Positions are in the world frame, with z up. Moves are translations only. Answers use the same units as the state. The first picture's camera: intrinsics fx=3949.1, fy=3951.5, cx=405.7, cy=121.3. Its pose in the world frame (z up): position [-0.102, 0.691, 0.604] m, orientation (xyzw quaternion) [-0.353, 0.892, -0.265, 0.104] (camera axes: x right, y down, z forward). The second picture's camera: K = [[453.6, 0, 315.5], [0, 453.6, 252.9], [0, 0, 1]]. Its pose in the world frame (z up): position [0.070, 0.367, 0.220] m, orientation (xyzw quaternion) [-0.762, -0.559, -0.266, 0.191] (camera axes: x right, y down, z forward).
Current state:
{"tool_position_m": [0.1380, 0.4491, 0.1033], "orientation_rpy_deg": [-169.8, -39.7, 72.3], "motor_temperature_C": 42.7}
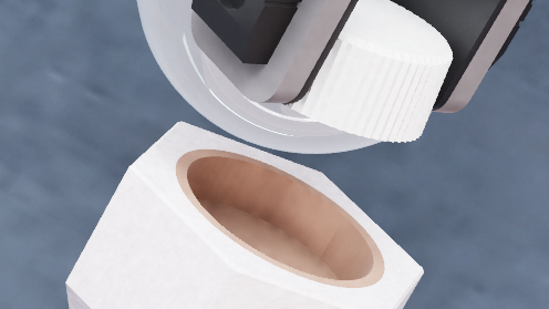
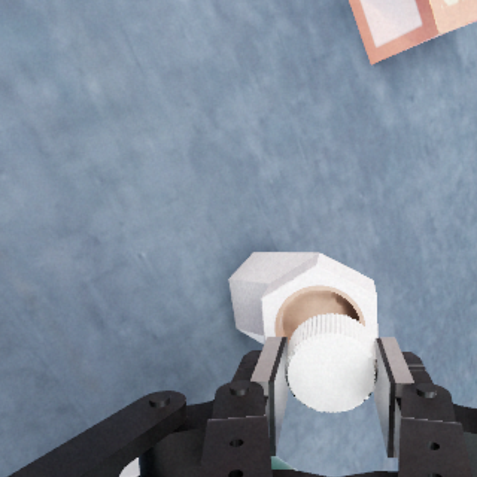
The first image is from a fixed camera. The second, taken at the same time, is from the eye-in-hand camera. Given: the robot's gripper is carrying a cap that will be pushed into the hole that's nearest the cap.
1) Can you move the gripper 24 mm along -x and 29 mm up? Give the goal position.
[0.1140, 0.4491, 0.1323]

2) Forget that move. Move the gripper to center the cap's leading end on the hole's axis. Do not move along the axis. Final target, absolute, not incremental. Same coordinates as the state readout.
[0.1373, 0.4452, 0.0996]
